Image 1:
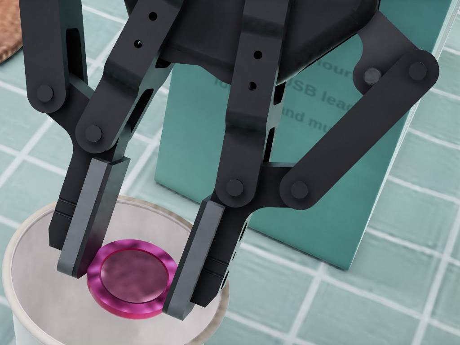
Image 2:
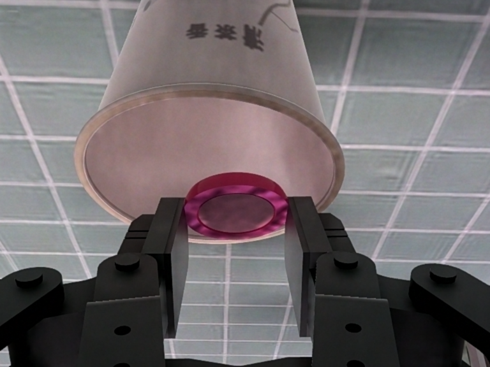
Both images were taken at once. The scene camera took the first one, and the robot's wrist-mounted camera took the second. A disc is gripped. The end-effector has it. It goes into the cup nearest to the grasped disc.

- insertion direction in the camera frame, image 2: [0.00, -0.81, 0.58]
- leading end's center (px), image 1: [132, 287]
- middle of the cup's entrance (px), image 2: [211, 180]
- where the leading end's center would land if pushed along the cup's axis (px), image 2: [236, 191]
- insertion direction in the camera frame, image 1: [-0.17, 0.71, 0.68]
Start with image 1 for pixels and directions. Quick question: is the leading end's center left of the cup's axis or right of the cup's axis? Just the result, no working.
right
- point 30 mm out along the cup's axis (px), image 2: [206, 278]
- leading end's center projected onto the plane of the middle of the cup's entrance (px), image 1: [131, 291]
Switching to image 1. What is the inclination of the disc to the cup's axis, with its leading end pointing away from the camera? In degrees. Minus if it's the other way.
1.0
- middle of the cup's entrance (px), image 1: [118, 271]
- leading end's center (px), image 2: [236, 197]
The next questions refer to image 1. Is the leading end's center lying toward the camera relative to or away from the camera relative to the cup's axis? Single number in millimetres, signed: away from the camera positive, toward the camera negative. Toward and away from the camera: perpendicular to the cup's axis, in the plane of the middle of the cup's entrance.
-7.2
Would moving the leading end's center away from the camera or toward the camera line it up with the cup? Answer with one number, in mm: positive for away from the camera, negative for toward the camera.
7.2
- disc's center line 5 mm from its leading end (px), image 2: [236, 211]
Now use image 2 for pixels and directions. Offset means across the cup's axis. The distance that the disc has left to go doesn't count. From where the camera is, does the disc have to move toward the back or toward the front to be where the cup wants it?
front
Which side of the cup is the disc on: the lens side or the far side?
the far side
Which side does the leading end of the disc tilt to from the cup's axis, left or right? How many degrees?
left, 1.2°
